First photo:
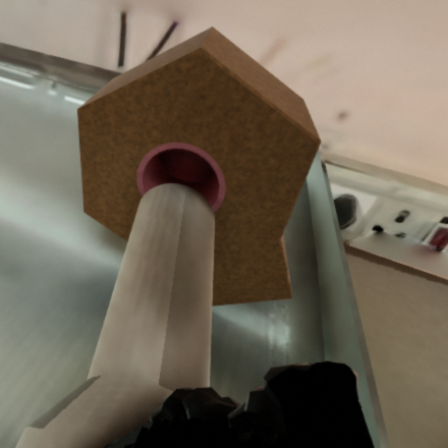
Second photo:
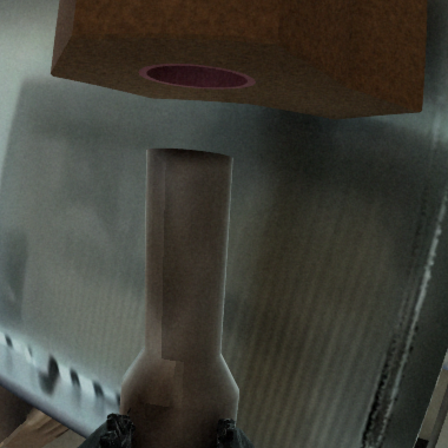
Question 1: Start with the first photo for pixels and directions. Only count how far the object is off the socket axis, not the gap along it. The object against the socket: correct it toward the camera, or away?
away
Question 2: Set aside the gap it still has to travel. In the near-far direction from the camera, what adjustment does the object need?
Move it farther from the camera.
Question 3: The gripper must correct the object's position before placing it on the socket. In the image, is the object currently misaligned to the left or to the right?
To the right
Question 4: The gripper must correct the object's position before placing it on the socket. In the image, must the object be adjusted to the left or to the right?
To the left
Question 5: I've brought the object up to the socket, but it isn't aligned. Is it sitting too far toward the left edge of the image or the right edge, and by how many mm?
The right edge, 1.1 mm
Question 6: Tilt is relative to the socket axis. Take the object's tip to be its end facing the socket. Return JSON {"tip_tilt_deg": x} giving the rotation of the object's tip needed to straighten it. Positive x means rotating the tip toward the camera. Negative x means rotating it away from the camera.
{"tip_tilt_deg": 2}
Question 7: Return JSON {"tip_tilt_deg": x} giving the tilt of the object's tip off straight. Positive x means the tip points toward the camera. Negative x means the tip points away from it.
{"tip_tilt_deg": -2}
